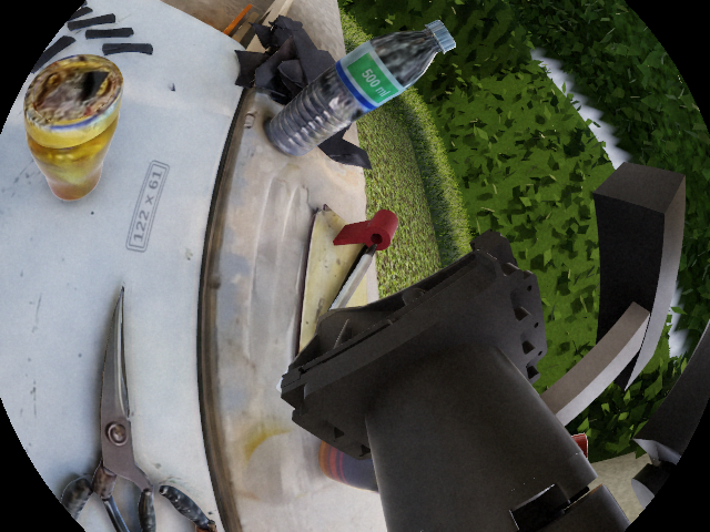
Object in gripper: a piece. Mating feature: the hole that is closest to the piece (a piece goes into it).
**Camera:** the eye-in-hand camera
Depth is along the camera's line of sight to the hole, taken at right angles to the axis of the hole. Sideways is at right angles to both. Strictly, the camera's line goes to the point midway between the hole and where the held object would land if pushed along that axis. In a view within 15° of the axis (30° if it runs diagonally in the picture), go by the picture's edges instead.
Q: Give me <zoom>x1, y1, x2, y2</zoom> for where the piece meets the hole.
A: <zoom>310, 200, 430, 320</zoom>
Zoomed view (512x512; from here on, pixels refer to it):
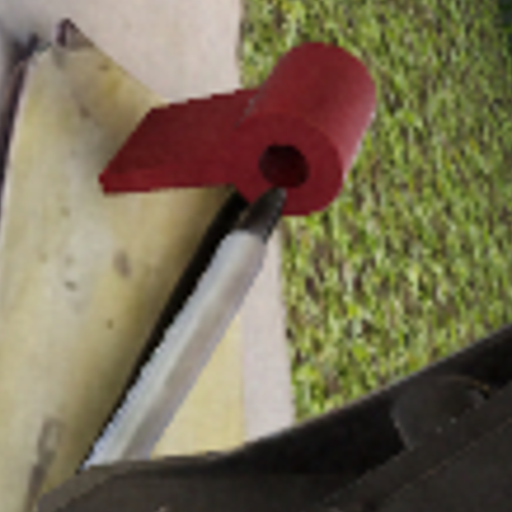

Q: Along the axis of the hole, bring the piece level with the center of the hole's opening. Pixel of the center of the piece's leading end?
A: [289, 171]

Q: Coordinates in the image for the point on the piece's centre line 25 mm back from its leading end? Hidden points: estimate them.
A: [239, 256]

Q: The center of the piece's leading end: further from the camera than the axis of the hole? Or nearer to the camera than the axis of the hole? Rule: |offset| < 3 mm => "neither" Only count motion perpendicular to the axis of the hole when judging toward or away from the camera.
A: neither

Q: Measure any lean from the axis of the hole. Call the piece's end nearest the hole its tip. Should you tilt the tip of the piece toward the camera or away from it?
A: away

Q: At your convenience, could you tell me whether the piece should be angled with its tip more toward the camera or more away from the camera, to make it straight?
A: Away

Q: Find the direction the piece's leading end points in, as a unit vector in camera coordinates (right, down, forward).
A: [0.39, -0.60, 0.70]

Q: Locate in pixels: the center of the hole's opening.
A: [283, 166]

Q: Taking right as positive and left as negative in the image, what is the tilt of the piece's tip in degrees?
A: 2°

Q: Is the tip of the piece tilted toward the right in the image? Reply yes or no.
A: yes

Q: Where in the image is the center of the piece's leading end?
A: [279, 191]
